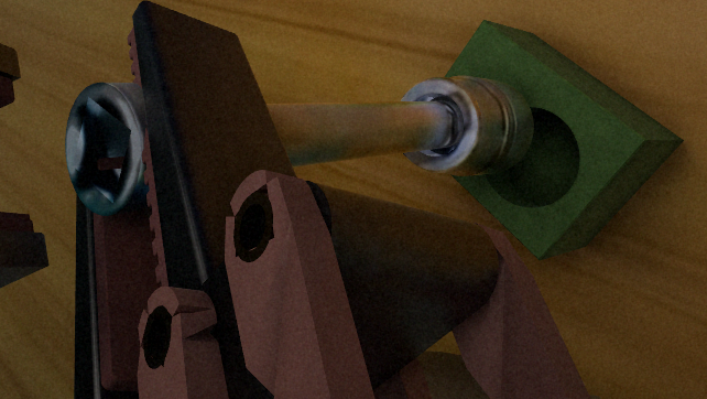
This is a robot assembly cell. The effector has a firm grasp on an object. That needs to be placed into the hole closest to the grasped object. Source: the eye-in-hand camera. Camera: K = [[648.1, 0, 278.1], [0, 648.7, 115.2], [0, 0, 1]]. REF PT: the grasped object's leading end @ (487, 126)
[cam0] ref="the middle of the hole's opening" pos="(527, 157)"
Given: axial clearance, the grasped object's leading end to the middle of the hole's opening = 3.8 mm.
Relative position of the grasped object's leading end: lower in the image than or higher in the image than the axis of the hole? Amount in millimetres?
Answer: higher, 9.8 mm

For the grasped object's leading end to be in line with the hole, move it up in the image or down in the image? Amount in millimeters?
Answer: down, 9.8 mm

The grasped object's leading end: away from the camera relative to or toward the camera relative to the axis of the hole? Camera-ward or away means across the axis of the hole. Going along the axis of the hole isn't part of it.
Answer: away

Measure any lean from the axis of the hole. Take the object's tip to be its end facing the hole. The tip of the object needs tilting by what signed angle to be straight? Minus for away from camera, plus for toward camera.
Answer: +3°

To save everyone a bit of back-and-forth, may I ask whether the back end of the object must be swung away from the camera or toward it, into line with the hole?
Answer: Away
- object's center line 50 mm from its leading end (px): (409, 123)
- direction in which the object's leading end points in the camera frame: [0.67, 0.03, 0.75]
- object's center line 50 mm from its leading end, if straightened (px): (399, 123)
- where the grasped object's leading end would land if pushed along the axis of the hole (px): (493, 126)
